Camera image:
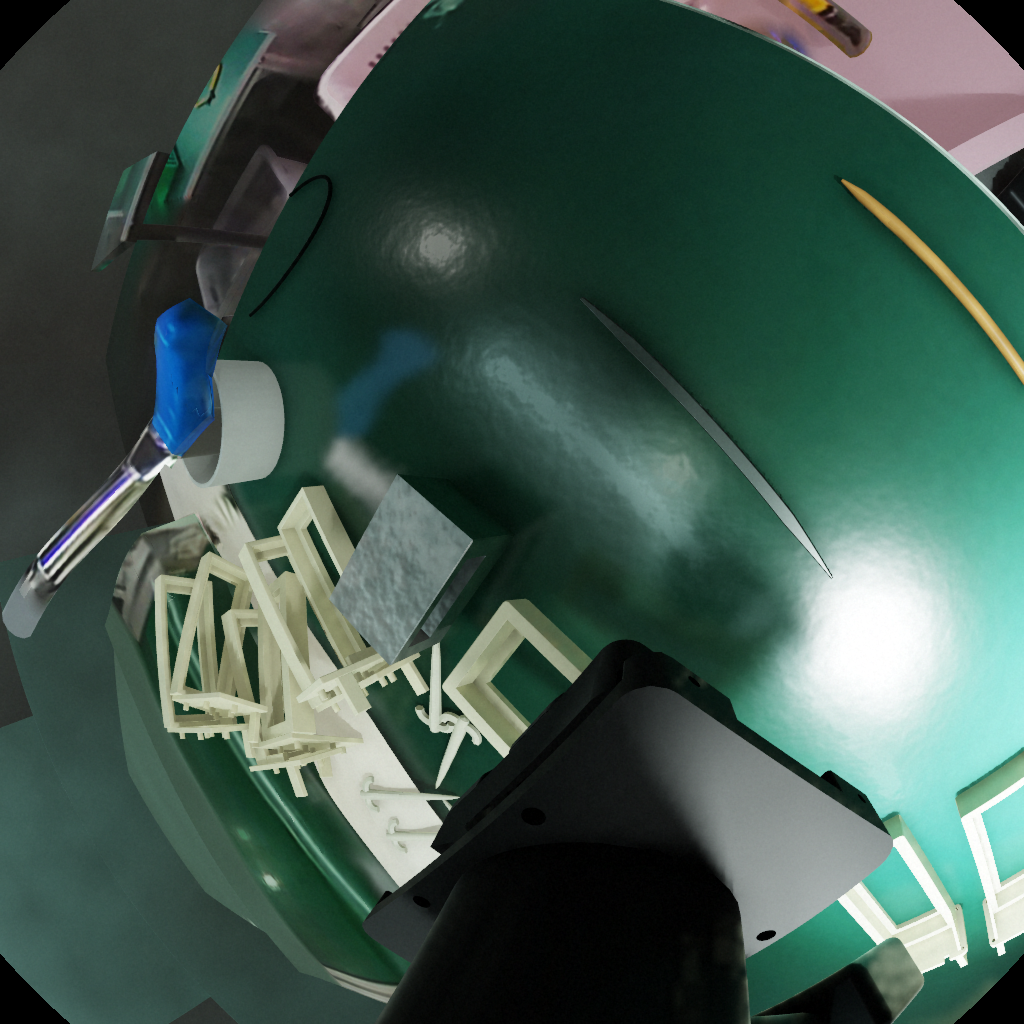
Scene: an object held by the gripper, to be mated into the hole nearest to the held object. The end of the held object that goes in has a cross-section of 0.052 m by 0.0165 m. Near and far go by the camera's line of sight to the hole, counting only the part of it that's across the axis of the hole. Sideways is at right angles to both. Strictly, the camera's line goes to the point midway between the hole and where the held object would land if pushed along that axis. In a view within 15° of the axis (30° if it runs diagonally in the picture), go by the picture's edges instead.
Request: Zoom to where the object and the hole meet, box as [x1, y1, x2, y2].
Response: [330, 520, 590, 780]
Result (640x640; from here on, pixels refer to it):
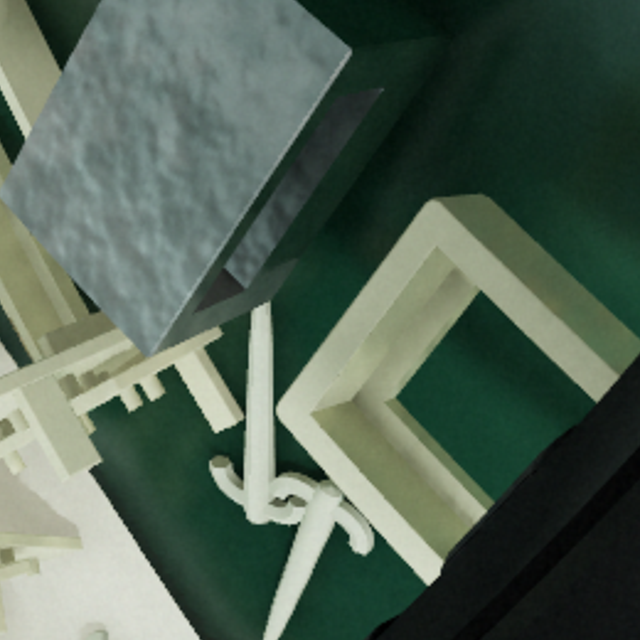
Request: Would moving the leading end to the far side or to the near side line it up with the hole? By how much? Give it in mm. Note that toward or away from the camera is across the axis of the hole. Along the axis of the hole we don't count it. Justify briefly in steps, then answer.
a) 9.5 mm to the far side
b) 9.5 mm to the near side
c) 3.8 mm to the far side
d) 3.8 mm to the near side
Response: Leading end at (374, 303), hole at (286, 203)
Gap along the axis ≈ 26.7 mm
Pushed straight in, it lands at (265, 203)
Its miss has a component of 15.2 px to the near side
Scale that way ≈ 1.6 px/mm
Offset = 15.2 / 1.6 = 9.5 mm
So: a
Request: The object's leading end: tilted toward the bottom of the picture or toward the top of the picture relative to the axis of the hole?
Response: Up
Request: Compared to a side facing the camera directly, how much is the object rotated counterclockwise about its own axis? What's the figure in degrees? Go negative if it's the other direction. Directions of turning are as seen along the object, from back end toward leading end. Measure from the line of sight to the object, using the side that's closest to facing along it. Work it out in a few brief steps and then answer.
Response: Across its leading end, its midline runs from (300, 401) to (456, 191)
Square to the camera, that would run from (264, 401) to (482, 203)
So it's rolled about 30° counterclockwise
So: 30
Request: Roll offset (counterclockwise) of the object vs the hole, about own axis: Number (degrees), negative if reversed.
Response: -1
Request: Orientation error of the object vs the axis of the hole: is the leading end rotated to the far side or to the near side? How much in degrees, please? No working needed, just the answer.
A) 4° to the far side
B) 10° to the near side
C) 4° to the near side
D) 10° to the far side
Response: D
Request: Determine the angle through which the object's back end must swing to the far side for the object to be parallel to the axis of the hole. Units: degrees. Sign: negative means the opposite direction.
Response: 10
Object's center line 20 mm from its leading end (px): (451, 384)
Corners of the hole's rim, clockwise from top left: (337, 96), (385, 86), (244, 291), (192, 314)
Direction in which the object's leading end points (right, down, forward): [-0.67, -0.58, 0.47]
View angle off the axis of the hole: 73°
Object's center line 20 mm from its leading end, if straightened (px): (460, 380)
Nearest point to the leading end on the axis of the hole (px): (391, 298)
